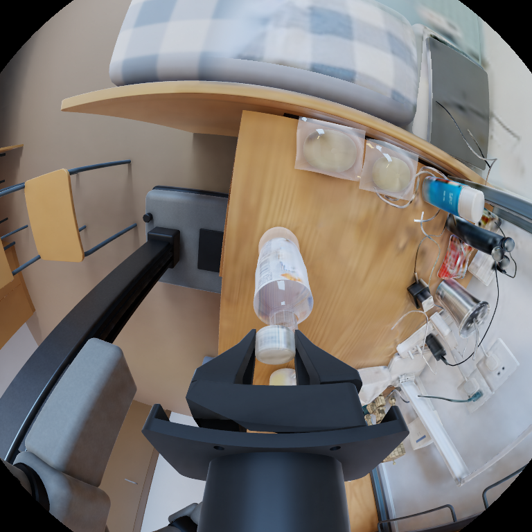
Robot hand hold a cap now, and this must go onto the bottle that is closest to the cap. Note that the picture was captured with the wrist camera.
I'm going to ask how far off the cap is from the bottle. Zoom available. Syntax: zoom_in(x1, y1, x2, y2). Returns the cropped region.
zoom_in(220, 270, 320, 370)
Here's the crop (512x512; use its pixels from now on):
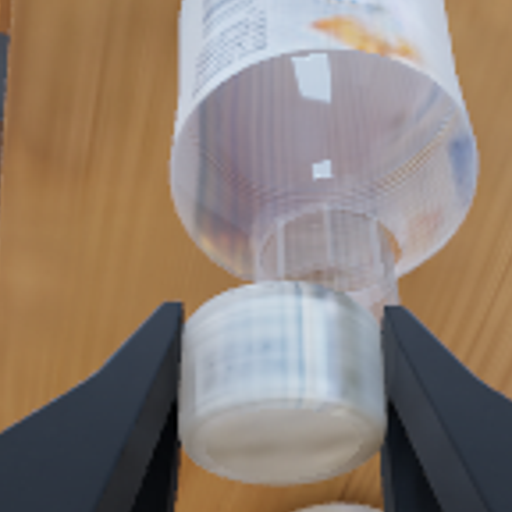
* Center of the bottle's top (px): (327, 314)
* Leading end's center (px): (280, 331)
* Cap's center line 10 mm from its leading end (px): (281, 389)
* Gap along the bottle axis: 16.3 mm
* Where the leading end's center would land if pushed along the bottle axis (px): (278, 259)
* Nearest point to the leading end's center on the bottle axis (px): (332, 386)
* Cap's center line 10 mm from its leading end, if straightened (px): (280, 380)
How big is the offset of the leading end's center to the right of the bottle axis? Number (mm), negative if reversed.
-7.5
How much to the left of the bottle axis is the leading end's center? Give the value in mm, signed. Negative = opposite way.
7.5
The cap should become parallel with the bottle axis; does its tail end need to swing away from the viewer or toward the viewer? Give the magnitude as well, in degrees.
Toward, 12°
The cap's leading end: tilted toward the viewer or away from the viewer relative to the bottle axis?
Toward
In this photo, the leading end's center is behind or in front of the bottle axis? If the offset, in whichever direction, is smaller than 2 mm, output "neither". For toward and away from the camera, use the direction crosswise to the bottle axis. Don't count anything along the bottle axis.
In front
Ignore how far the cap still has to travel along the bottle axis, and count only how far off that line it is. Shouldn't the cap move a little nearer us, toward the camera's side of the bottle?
No
